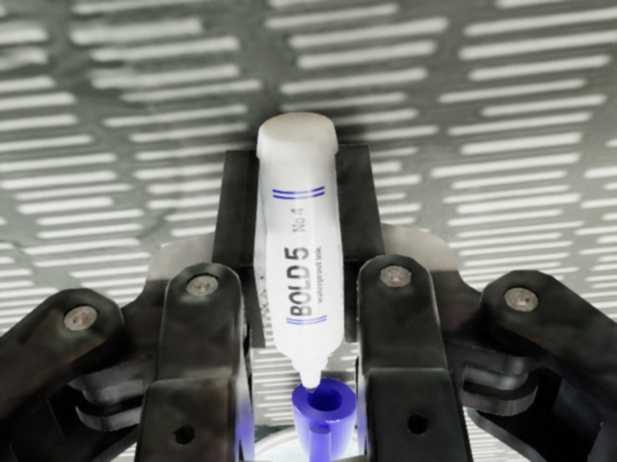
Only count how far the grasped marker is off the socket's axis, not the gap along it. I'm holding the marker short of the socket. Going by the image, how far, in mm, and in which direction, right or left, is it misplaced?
4.4 mm, left
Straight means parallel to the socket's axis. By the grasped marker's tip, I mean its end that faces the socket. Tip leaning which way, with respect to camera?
Away from the camera.
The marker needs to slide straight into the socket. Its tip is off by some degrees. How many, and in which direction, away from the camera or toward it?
2 degrees, away from the camera.
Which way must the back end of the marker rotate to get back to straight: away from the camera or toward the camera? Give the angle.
Away from the camera, 2°
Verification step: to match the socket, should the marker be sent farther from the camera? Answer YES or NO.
NO
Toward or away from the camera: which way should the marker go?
Toward the camera
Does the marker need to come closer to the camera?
Yes.
